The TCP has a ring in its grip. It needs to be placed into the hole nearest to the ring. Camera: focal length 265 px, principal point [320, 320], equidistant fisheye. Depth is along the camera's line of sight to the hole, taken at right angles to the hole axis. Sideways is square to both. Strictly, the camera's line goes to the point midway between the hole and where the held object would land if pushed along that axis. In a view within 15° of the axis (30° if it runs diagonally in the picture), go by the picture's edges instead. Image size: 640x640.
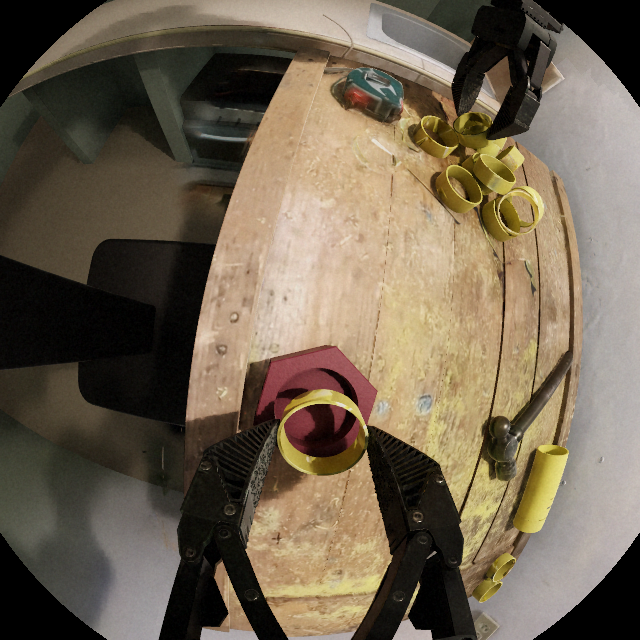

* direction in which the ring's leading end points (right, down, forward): [-0.02, -0.05, 1.00]
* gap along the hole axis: 10.1 mm
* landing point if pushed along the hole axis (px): [318, 421]
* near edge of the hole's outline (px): [294, 373]

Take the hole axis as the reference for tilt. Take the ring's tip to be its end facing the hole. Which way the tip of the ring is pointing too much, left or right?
It points too much to the right.

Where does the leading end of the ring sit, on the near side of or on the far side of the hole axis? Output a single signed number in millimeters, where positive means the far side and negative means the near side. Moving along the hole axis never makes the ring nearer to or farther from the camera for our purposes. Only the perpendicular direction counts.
8.0
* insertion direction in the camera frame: [-0.19, 0.07, 0.98]
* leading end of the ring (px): [321, 426]
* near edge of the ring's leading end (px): [300, 393]
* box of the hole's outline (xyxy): [274, 367, 358, 447]
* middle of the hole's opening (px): [317, 409]
